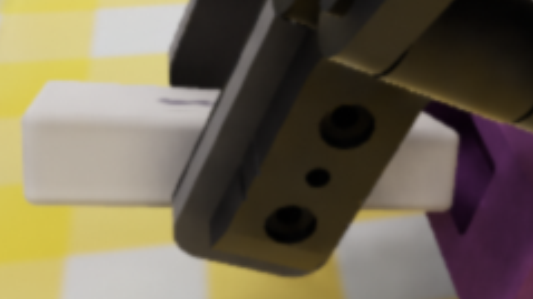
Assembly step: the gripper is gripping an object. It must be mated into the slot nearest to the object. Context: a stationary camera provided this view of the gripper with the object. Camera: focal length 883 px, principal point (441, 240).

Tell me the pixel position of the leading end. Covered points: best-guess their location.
(428, 151)
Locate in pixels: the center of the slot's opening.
(450, 143)
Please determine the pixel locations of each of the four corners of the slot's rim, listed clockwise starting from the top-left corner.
(440, 56), (497, 168), (461, 240), (412, 124)
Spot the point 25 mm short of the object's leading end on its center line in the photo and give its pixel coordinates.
(275, 145)
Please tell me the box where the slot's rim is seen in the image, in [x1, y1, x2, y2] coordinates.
[412, 56, 497, 240]
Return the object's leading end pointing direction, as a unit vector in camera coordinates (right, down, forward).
[0.95, 0.00, 0.32]
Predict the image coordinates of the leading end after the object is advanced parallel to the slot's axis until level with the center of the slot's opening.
(445, 154)
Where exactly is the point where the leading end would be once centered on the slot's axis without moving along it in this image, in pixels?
(434, 140)
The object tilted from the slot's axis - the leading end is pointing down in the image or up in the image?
Up
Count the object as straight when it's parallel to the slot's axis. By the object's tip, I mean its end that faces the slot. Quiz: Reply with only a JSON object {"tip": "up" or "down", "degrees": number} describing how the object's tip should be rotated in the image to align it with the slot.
{"tip": "down", "degrees": 7}
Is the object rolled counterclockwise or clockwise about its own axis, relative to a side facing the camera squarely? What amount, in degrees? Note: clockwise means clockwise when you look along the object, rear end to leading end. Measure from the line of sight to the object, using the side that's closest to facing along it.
Clockwise, 12°
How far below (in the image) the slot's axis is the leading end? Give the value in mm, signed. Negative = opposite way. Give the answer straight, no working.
+2
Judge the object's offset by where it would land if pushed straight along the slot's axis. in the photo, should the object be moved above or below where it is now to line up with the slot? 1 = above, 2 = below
1
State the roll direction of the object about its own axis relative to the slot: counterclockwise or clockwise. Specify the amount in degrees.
Counterclockwise, 23°
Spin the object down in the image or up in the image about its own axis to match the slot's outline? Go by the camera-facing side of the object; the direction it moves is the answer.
Down
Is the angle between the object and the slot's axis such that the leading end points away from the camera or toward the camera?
Toward
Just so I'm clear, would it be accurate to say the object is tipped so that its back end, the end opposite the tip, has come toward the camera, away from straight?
No
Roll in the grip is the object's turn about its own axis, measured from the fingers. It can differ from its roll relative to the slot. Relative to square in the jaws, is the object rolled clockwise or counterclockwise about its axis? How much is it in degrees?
Counterclockwise, 25°
